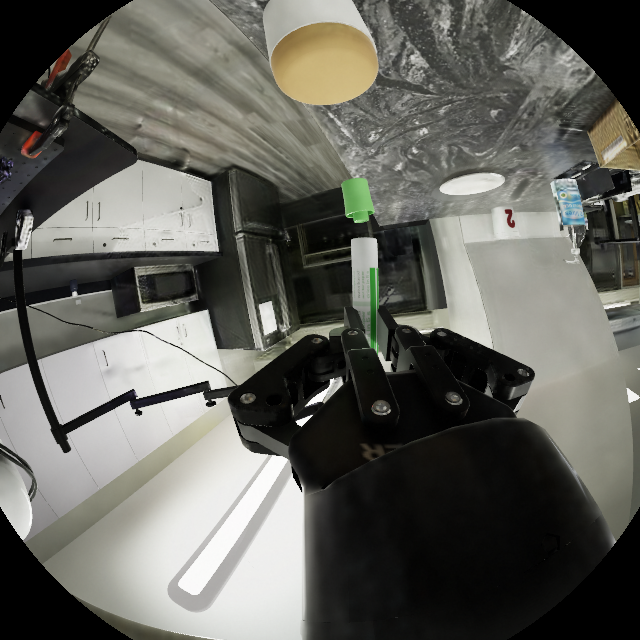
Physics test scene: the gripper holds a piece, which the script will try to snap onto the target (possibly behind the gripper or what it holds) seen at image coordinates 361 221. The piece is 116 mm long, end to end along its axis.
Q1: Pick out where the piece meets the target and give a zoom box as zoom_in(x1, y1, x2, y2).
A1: zoom_in(310, 200, 410, 300)
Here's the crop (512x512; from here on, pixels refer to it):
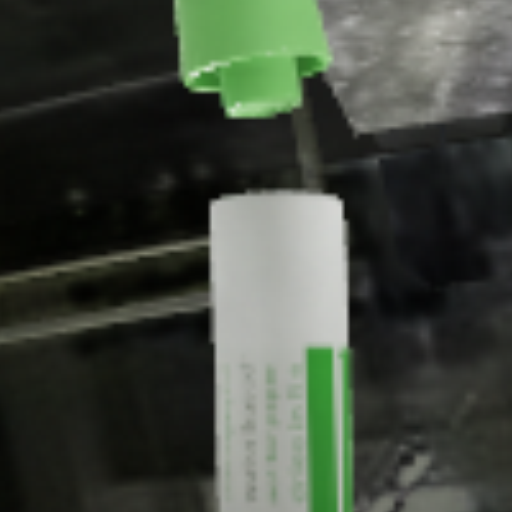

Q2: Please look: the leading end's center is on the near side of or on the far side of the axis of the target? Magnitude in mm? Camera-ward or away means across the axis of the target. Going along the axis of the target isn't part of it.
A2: Hard to tell from this view: somewhere between 4.0 mm to the near side and 10.0 mm to the far side. I'd look again from closer, or from another side.

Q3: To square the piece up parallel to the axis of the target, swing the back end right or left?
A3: Right

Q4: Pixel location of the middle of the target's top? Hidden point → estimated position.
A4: (264, 109)

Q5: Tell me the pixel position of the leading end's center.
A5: (276, 200)

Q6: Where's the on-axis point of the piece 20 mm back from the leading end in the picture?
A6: (282, 356)

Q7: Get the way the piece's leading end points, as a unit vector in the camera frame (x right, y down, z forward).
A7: [-0.04, -0.99, -0.17]

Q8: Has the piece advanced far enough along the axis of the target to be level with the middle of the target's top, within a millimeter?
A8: No

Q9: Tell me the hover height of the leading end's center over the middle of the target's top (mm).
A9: 11.1

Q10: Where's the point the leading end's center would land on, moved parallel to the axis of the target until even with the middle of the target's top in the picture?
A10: (261, 117)

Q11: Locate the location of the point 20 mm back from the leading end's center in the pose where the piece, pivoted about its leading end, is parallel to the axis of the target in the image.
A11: (301, 355)

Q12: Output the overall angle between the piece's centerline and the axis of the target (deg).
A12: 7.2
